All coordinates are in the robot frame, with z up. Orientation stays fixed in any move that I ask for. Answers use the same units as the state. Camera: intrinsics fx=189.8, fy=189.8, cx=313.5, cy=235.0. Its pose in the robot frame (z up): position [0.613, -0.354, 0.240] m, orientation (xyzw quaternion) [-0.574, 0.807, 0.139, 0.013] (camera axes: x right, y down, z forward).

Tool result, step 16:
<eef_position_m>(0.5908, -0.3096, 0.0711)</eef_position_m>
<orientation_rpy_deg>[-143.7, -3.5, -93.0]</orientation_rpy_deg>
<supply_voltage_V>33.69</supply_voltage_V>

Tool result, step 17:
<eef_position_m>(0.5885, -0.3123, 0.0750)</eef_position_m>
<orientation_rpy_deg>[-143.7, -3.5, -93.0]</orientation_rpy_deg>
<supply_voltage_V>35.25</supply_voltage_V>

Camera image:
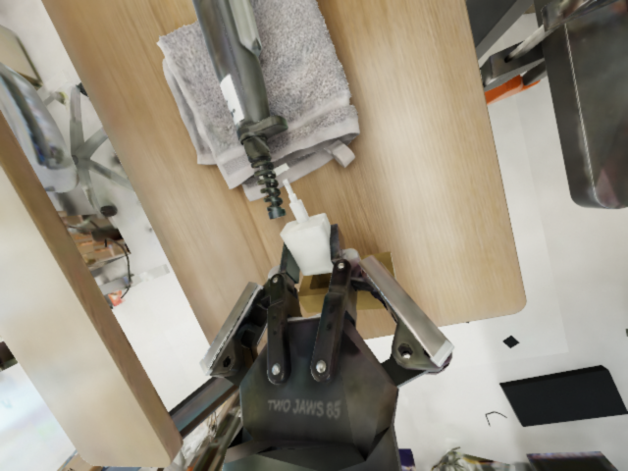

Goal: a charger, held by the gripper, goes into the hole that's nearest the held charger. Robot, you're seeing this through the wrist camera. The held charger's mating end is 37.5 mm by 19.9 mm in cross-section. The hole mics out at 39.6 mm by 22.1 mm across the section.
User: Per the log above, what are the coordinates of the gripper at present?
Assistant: (0.5885, -0.3123, 0.0750)
